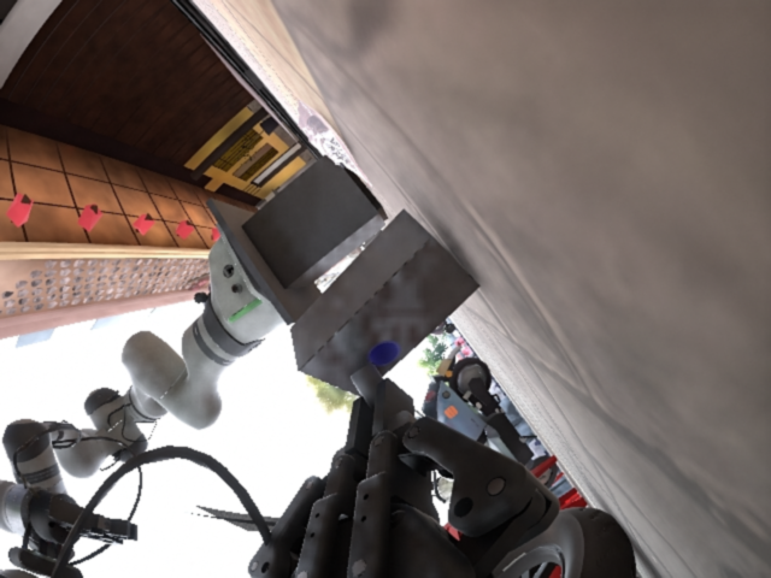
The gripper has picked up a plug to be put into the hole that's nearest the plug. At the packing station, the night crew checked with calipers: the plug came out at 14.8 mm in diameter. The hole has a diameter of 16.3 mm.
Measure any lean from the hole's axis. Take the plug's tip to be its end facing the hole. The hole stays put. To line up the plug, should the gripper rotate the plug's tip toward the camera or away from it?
Rotate the tip 33° away from the camera.
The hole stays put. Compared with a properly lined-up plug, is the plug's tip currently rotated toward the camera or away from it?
The tip is rotated 33° toward the camera.
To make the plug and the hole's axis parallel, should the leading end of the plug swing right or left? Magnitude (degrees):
right, 9 deg
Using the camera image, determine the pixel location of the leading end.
(360, 368)
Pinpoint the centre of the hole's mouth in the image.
(384, 353)
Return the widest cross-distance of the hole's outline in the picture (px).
30 px
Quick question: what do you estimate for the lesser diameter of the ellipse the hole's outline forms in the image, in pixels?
20 px
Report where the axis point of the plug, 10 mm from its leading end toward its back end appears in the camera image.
(370, 383)
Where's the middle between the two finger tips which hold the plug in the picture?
(384, 401)
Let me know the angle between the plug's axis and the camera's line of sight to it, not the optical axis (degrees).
82 deg
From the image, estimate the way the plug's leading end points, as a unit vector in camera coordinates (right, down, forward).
[-0.54, -0.79, 0.28]
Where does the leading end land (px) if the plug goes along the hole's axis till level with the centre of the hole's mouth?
(359, 364)
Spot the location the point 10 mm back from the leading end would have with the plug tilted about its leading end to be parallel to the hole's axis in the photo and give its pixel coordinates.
(366, 381)
